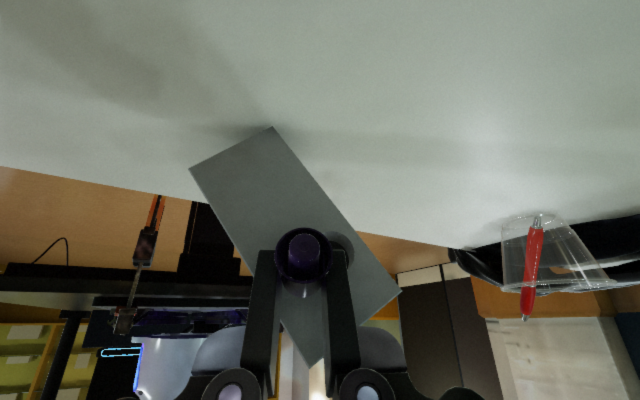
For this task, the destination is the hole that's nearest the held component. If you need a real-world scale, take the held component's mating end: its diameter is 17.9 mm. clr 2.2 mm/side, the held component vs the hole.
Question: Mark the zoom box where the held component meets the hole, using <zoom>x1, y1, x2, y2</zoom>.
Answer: <zoom>180, 190, 390, 400</zoom>
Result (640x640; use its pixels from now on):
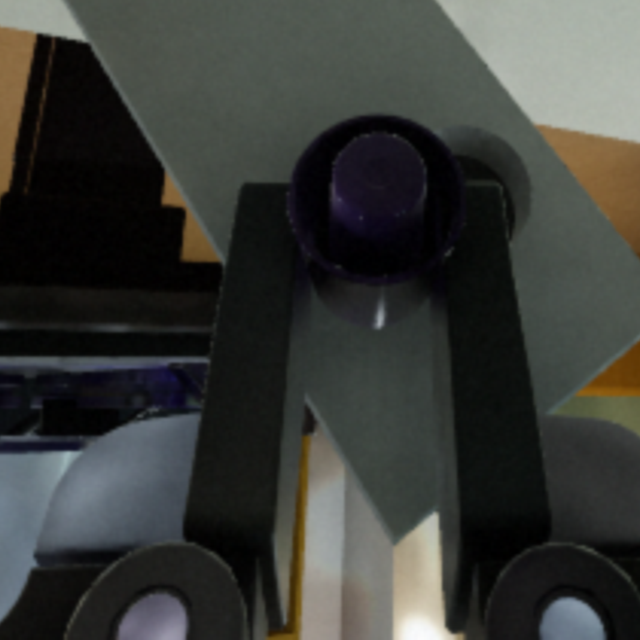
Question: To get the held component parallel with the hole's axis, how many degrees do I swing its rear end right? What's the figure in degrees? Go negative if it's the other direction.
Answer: -1
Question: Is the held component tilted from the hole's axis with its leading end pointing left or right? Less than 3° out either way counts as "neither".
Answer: neither
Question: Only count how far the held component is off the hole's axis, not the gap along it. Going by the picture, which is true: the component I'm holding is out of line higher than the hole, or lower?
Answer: lower
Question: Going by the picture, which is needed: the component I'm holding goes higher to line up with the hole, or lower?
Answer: higher
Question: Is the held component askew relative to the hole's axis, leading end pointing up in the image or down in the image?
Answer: Down
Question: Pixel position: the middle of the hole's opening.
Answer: (464, 191)
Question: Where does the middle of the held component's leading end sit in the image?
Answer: (374, 262)
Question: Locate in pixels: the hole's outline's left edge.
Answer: (395, 190)
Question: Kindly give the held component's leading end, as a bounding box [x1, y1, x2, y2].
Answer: [309, 201, 438, 328]
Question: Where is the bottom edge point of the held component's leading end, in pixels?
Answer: (372, 328)
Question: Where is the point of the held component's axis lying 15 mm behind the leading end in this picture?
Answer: (376, 222)
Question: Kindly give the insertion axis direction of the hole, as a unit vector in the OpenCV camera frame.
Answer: [-0.06, 0.41, 0.91]
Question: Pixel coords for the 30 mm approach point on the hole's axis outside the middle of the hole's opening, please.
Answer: (487, 136)
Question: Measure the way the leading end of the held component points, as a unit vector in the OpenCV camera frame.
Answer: [-0.07, 0.53, 0.84]
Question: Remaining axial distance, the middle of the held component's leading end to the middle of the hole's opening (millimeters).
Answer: Hard to tell from nearly end-on: probably 20 to 35 mm. A side view would settle it.
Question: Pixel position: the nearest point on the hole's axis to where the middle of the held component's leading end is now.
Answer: (482, 148)
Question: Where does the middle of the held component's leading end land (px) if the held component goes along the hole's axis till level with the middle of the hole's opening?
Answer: (373, 287)
